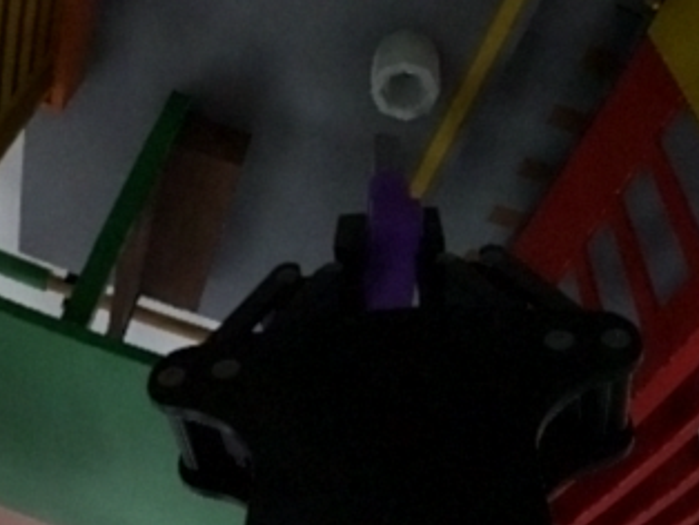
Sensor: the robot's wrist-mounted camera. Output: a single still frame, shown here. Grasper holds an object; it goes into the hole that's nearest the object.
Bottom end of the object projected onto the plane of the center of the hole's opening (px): (389, 93)
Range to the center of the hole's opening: 24.8 cm
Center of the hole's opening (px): (404, 91)
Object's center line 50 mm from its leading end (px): (390, 250)

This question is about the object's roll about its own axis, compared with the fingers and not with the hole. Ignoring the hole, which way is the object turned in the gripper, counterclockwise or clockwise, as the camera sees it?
It's turned clockwise in the gripper.

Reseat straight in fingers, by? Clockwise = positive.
-10°

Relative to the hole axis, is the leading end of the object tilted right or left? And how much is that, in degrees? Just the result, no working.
Left, 3°
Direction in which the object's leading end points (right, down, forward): [-0.05, -0.50, 0.86]
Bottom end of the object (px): (386, 140)
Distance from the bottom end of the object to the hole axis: 5.4 mm
